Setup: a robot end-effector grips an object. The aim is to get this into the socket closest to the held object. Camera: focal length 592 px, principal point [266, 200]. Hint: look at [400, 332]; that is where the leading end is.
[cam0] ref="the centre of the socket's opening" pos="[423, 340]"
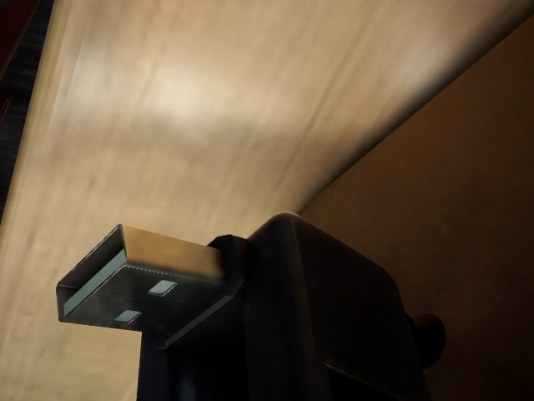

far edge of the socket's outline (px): [404, 334]
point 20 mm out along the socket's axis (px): [324, 306]
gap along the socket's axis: 3 mm
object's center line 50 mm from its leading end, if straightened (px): [109, 230]
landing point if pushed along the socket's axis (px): [412, 336]

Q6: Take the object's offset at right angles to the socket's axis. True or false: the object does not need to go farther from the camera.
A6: True

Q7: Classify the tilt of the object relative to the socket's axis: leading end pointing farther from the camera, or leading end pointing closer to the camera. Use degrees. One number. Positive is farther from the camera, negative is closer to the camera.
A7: 18

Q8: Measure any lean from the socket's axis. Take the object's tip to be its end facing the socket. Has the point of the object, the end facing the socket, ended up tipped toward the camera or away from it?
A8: Away from it

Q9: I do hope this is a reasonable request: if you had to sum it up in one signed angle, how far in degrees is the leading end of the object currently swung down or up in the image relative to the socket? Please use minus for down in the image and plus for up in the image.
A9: +5°

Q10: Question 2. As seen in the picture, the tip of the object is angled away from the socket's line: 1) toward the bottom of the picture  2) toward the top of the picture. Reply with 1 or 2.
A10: 2
